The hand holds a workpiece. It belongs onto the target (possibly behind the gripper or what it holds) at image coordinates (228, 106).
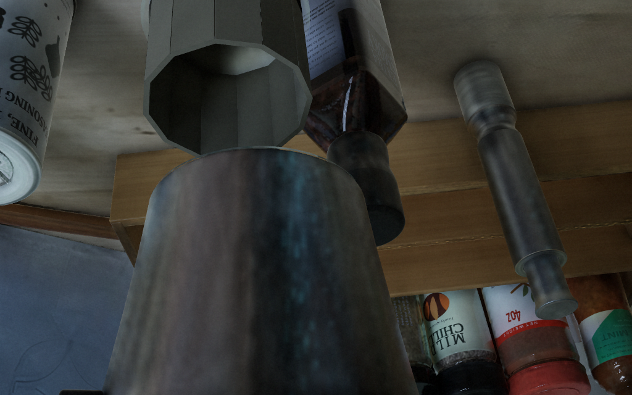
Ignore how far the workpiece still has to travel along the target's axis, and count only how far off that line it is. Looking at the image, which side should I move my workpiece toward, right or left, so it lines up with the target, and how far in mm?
Left, 6.2 mm
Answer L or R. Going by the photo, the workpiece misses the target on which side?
R
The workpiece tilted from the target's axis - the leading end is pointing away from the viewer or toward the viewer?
toward
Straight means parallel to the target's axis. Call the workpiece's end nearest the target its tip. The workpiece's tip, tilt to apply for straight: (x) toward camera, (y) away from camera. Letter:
y
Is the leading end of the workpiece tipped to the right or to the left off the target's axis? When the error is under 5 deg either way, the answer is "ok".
ok
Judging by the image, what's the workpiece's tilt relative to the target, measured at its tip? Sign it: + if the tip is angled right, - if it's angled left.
2°
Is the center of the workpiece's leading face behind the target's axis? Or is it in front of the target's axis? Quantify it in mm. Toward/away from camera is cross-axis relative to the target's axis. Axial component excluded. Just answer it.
behind, 0.3 mm
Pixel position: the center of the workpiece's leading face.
[258, 211]
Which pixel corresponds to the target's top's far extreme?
[231, 161]
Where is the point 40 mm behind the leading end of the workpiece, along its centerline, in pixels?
[259, 387]
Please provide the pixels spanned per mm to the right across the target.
4.0
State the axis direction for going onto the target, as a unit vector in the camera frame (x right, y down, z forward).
[-0.09, -0.79, 0.61]
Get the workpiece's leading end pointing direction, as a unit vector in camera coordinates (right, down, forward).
[-0.05, -0.84, 0.54]
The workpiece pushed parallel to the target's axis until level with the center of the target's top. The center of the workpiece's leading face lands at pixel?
[252, 106]
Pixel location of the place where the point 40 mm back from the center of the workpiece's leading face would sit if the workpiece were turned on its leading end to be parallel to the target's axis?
[266, 380]
